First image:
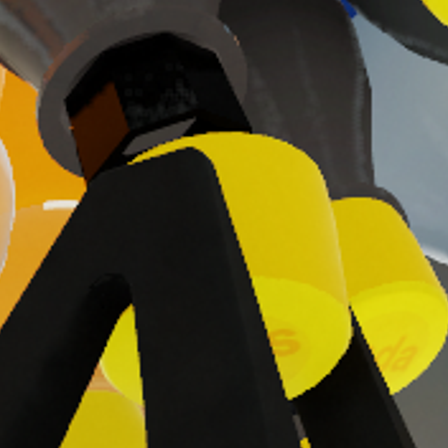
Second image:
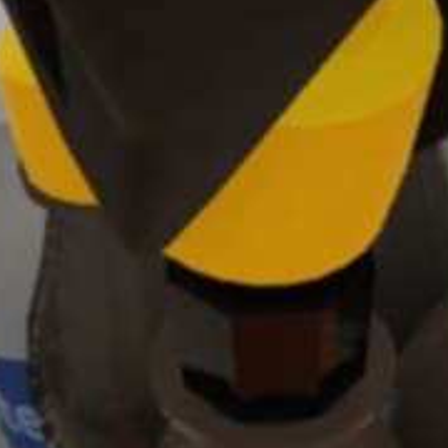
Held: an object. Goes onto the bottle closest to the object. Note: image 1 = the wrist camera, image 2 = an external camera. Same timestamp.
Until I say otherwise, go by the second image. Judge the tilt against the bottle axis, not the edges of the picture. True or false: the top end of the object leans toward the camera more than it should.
True
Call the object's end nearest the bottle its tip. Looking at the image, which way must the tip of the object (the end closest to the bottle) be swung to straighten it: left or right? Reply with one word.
right
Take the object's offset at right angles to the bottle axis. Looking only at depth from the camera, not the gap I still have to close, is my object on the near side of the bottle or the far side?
It's on the far side.
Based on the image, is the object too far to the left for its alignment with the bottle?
Yes
